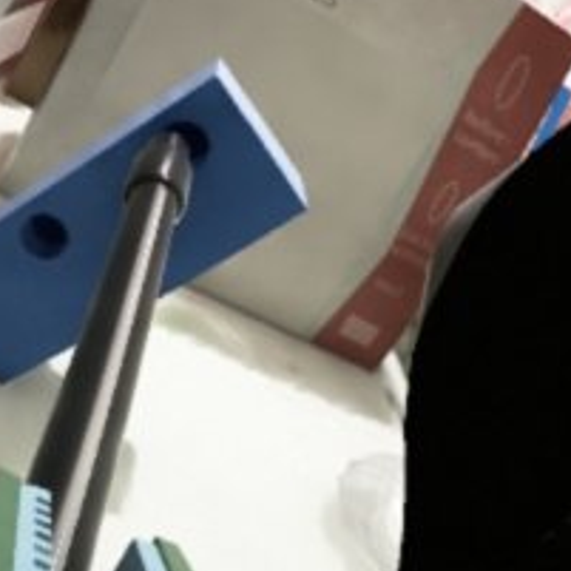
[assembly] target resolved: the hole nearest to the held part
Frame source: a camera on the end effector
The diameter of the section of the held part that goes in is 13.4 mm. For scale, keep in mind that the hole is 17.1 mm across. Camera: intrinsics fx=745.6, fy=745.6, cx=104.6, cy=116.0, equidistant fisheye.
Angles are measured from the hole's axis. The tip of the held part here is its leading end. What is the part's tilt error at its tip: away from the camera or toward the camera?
The tip is off by 7° toward the camera.
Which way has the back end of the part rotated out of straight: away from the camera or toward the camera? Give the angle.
Away from the camera, 7°
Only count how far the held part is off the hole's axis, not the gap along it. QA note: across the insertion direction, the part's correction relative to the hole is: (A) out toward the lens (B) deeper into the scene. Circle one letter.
A
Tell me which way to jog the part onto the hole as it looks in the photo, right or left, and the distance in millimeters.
Right, 4.3 millimeters
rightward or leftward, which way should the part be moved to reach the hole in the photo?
rightward
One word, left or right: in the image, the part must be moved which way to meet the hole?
right
